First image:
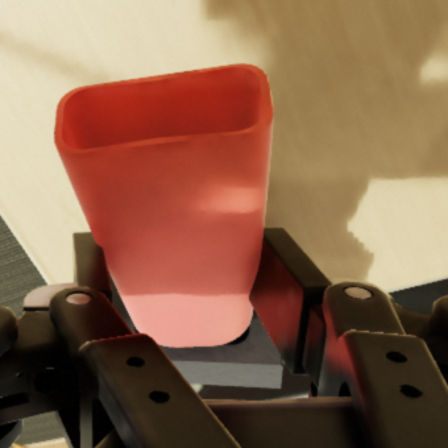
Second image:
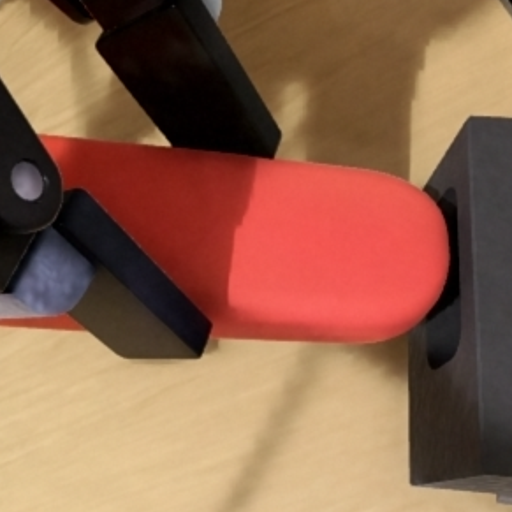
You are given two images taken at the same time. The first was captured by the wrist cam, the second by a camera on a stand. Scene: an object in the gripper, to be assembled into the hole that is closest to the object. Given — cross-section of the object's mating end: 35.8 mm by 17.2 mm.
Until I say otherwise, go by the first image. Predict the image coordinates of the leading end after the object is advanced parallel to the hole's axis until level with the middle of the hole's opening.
[194, 330]

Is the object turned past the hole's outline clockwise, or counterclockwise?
counterclockwise

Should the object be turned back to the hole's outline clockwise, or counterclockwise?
clockwise

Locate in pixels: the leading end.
[194, 327]

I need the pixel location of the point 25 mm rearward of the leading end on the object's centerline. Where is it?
[188, 293]

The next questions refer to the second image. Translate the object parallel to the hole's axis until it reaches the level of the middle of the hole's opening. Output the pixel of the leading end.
[450, 263]

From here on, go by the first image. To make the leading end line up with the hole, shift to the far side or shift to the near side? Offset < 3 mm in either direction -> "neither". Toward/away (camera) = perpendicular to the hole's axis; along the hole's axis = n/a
far side

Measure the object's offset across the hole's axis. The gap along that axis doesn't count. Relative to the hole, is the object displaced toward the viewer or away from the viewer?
Toward the viewer

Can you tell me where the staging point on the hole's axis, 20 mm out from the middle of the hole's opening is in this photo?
[185, 288]

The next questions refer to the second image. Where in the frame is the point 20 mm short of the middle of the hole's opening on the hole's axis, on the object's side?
[346, 272]

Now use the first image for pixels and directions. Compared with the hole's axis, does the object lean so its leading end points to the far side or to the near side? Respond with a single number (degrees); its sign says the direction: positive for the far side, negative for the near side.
1

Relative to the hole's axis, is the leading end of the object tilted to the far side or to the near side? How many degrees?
1 degree to the far side

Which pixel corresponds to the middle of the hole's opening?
[190, 316]

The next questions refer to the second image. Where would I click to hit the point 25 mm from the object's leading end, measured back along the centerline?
[317, 252]

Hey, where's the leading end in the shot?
[438, 262]

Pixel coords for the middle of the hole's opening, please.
[441, 279]

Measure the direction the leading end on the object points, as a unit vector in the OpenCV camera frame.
[0.99, 0.09, -0.06]
